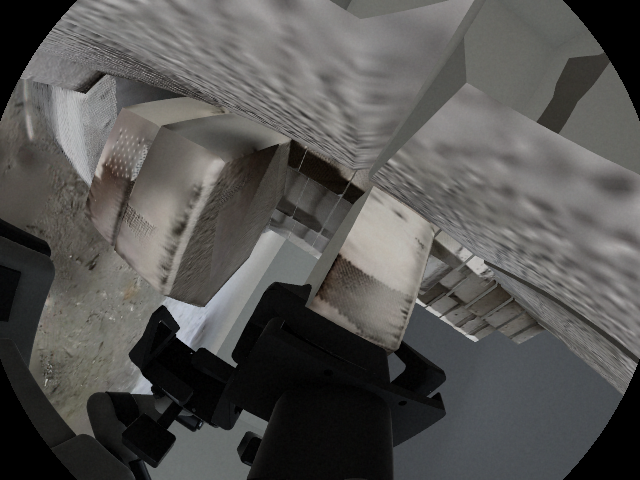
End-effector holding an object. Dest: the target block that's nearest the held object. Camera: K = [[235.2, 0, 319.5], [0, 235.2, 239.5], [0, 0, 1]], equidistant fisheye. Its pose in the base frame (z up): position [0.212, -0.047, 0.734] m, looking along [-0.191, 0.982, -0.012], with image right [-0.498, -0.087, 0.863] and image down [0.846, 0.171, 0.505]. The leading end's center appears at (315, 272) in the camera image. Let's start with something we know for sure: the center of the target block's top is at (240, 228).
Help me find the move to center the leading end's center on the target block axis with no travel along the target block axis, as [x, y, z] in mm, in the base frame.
[2.3, -14.4, 0.0]
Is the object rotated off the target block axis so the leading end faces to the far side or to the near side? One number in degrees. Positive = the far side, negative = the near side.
-1
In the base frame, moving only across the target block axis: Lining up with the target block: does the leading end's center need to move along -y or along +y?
-y
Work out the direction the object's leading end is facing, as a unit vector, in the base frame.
[-0.01, -0.01, -1.00]
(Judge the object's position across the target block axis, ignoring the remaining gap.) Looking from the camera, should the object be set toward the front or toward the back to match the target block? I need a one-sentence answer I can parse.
It should be set toward the front.
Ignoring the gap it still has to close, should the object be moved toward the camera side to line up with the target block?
Yes
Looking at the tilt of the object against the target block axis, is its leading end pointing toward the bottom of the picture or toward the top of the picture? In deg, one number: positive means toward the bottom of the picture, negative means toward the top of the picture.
-1
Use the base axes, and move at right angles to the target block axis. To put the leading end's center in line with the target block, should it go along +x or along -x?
+x
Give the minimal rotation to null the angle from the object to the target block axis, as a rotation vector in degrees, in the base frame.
[1, -1, 0]
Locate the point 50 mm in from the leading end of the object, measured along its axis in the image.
(353, 294)
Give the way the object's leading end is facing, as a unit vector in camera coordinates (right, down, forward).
[-0.86, -0.52, 0.00]
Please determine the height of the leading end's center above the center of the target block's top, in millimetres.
92.3 mm
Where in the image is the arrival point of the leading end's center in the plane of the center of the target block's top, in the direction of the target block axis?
(245, 229)
